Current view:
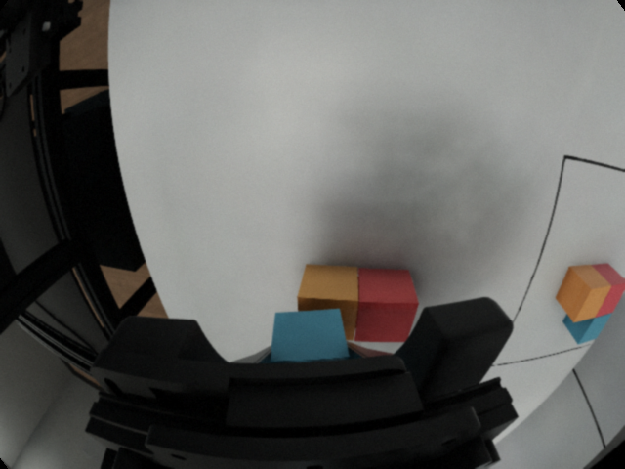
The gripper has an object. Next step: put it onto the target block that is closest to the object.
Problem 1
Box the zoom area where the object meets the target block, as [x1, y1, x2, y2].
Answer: [210, 240, 370, 400]
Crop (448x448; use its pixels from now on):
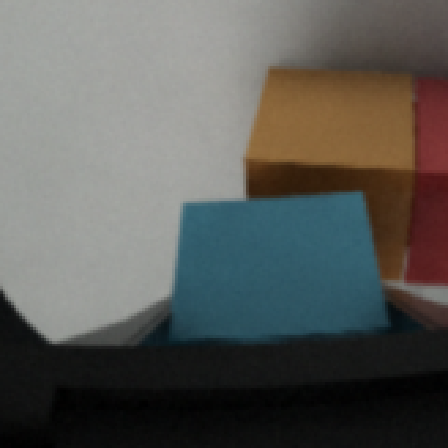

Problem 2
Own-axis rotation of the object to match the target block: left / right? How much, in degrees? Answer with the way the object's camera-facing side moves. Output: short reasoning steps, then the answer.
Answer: Across its leading end, its midline runs from (193, 266) to (362, 255)
Matched to the target block, that would run from (193, 263) to (362, 258)
So it's rolled about 2° left
Final answer: 2° right

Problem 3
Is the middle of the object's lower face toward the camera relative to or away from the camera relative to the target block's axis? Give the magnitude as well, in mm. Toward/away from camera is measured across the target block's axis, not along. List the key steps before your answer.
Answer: Leading end at (277, 262), target block at (327, 226)
Gap along the axis ≈ 13.1 mm
Pushed straight on, it lands at (285, 223)
Its miss has a component of 3.5 px away from the camera
Scale that way ≈ 2.81 px/mm
Offset = 3.5 / 2.81 = 1.2 mm
Final answer: 1.2 mm away

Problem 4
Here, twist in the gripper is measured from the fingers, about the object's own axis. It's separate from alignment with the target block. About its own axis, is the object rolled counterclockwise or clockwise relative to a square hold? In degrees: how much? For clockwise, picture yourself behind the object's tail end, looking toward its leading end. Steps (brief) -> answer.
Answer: Across its leading end, its midline runs from (193, 266) to (362, 255)
Square in the fingers, that would run from (193, 264) to (362, 257)
So it's rolled about 1° counterclockwise
Final answer: 1° counterclockwise

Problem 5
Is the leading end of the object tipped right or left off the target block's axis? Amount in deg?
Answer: 9° left

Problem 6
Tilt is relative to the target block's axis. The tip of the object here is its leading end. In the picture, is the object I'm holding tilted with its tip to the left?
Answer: Yes

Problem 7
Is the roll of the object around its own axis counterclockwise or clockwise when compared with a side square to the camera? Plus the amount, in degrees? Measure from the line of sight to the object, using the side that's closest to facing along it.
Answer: 2° counterclockwise

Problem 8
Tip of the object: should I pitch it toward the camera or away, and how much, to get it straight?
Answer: Toward, 5°

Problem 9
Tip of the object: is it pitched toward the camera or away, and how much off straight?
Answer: Away, 5°

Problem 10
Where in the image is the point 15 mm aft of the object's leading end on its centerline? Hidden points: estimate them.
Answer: (280, 308)

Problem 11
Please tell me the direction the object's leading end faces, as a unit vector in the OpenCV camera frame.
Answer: [-0.04, -0.39, 0.92]

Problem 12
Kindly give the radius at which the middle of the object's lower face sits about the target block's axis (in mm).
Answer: 10.5
